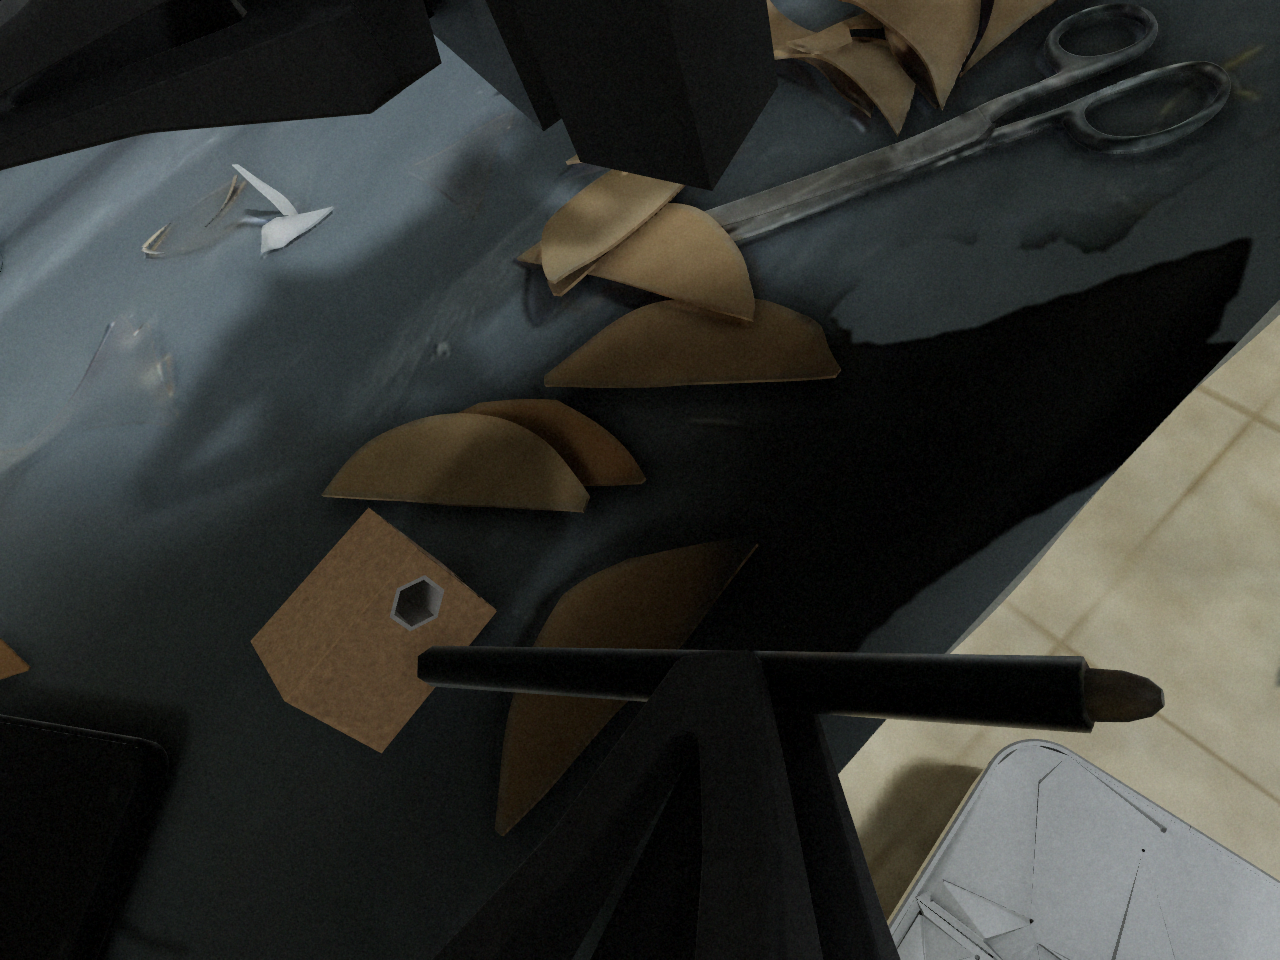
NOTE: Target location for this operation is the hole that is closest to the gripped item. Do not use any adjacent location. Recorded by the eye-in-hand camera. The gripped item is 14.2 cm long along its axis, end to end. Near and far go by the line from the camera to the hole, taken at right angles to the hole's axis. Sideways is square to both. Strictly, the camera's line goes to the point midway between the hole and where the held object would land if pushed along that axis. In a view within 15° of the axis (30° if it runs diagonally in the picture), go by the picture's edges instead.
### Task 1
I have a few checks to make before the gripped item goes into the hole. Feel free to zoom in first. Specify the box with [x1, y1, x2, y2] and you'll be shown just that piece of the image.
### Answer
[310, 530, 600, 820]
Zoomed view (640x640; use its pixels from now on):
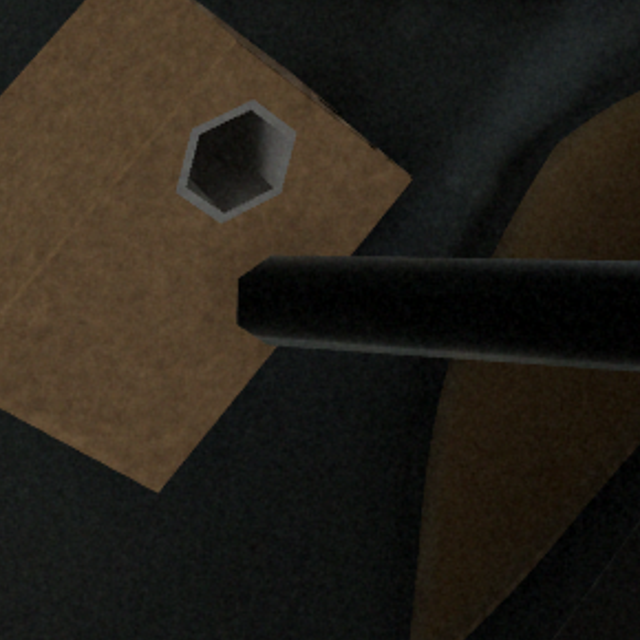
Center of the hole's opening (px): (237, 161)
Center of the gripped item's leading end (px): (266, 299)
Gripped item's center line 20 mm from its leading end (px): (389, 305)
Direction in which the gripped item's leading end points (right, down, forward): [-0.75, 0.12, 0.65]
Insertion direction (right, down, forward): [-0.60, -0.26, 0.76]
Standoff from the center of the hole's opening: 21.3 mm
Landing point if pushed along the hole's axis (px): (189, 216)
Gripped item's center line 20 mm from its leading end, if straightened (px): (351, 391)

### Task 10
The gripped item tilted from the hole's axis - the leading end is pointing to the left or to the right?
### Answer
Left

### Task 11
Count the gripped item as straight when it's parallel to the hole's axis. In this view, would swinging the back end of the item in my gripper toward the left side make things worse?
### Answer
No

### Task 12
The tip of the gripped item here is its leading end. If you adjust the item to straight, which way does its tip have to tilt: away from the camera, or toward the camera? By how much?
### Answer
Toward the camera, 8.5 degrees

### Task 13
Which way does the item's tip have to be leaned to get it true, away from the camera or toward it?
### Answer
Toward

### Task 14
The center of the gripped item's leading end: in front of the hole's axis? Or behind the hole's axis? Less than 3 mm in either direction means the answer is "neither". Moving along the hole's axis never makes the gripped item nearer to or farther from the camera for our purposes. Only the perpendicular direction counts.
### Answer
neither

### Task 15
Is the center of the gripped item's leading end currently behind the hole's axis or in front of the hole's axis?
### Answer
Behind
